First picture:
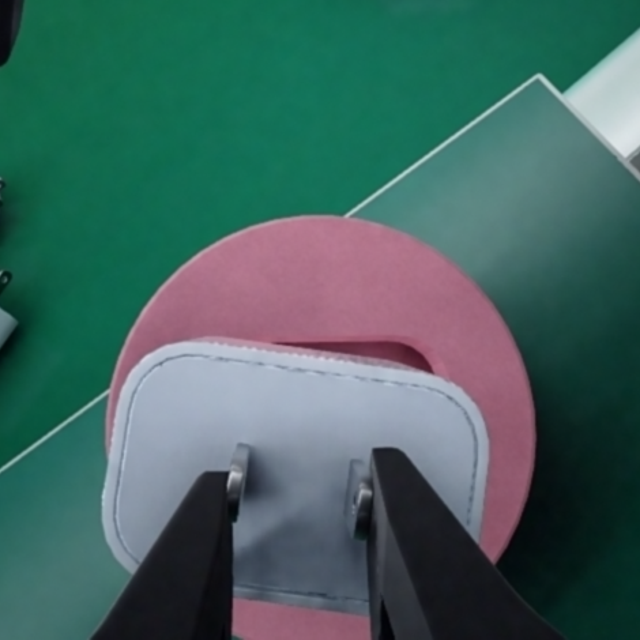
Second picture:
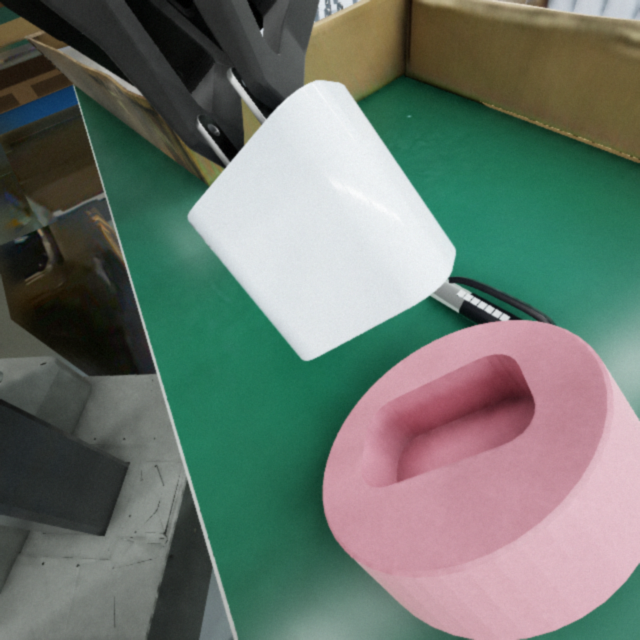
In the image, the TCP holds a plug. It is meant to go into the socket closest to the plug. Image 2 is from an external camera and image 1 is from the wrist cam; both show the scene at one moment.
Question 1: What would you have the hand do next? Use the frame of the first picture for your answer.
Tilt the plug's rear end 5° toward the top of the picture, pivoting on its leading end. Turn it 9° anticlockwise, as seen from its rear end. Move the plug 5.4 mm to the right. Then slide it straight in.
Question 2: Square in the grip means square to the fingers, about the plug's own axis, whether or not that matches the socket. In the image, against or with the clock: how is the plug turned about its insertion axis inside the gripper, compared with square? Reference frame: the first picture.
with the clock
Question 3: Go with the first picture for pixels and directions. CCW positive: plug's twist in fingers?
-8°
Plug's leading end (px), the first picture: (292, 438)
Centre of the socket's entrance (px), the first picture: (320, 426)
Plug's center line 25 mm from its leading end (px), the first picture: (294, 459)
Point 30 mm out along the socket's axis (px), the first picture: (327, 429)
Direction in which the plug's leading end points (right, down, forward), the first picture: [-0.01, 0.11, 0.99]
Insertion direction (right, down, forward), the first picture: [0.00, 0.19, 0.98]
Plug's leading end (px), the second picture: (376, 308)
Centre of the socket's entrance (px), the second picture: (436, 417)
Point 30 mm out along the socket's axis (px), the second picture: (368, 334)
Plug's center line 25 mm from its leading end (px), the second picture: (311, 222)
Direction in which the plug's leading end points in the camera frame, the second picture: [0.61, 0.77, 0.17]
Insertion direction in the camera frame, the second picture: [0.63, 0.74, 0.24]
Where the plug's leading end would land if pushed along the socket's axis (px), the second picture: (454, 406)
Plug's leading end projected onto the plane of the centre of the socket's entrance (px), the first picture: (291, 434)
